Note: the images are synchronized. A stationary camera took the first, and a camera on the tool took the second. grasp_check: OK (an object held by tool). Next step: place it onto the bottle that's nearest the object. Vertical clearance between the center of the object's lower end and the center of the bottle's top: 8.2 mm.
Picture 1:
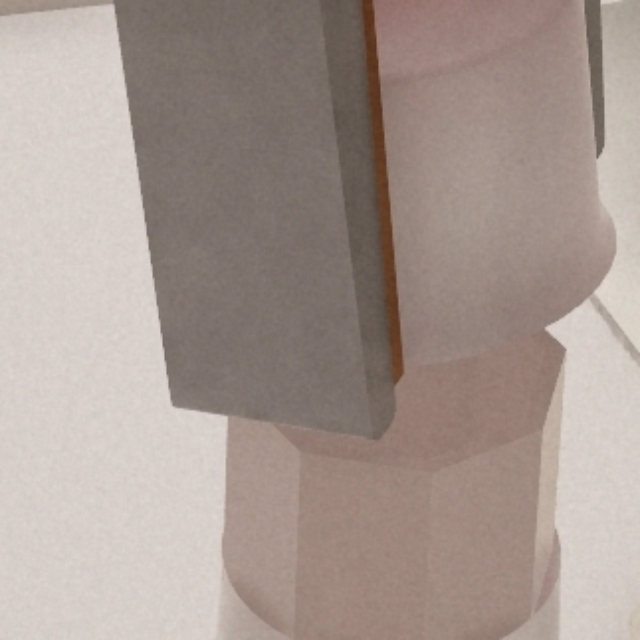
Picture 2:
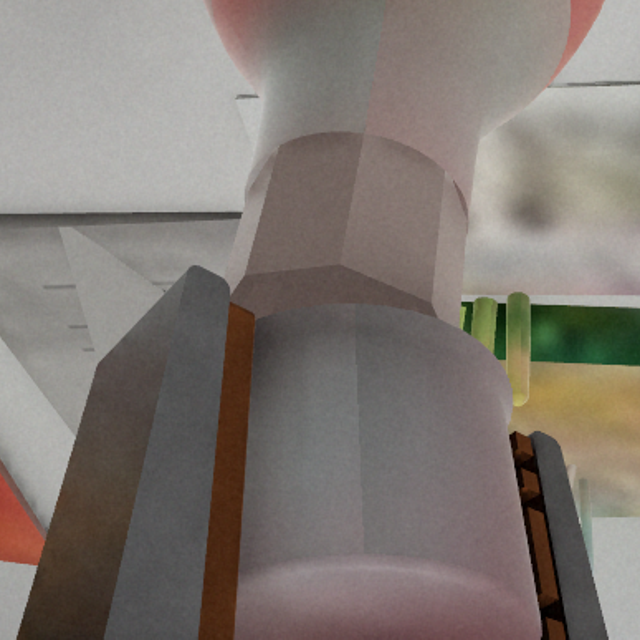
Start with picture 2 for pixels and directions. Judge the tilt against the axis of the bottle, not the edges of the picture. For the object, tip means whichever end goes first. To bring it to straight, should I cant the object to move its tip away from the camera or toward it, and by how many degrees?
Tip toward the camera, 6°
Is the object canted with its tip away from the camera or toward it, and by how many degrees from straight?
Tip away from the camera, 6°
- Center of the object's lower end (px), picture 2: (343, 417)
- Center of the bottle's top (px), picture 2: (332, 343)
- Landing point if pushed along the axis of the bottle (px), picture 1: (390, 345)
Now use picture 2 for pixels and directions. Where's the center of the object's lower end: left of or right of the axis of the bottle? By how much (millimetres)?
2.2 mm right
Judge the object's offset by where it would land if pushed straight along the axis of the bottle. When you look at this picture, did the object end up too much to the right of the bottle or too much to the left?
right
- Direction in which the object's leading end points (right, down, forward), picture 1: [0.09, 0.86, 0.51]
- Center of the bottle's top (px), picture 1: (399, 364)
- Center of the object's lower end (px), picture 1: (394, 255)
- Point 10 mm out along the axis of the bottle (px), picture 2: (316, 432)
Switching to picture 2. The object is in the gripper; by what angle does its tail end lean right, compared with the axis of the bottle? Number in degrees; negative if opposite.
9
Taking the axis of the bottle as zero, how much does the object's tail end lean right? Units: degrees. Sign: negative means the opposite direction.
9
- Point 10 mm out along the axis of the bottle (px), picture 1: (404, 253)
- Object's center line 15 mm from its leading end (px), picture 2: (347, 569)
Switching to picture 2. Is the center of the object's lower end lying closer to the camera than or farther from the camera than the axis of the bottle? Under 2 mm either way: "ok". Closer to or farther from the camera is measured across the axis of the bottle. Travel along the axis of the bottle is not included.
ok
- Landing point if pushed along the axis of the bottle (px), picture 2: (355, 345)
